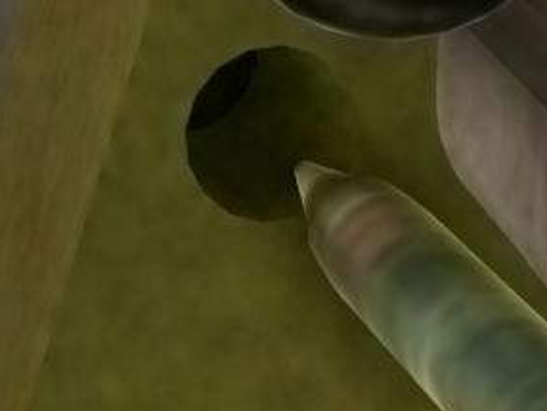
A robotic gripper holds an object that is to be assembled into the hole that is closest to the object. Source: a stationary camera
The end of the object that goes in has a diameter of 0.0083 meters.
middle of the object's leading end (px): (303, 169)
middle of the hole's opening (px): (273, 134)
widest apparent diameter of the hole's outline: 182 px
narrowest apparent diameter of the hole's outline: 167 px
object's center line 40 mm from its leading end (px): (475, 348)
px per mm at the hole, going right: 12.9
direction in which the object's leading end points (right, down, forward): [-0.26, -0.26, 0.93]

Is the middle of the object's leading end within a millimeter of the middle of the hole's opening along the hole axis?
yes
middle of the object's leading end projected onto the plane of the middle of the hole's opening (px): (302, 169)

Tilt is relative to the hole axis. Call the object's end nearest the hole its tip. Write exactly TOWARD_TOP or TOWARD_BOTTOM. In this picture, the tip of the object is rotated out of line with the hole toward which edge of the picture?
TOWARD_TOP

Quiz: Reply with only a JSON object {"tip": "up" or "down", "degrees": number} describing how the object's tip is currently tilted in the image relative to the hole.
{"tip": "up", "degrees": 3}

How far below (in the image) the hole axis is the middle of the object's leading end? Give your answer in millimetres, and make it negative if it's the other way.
+3
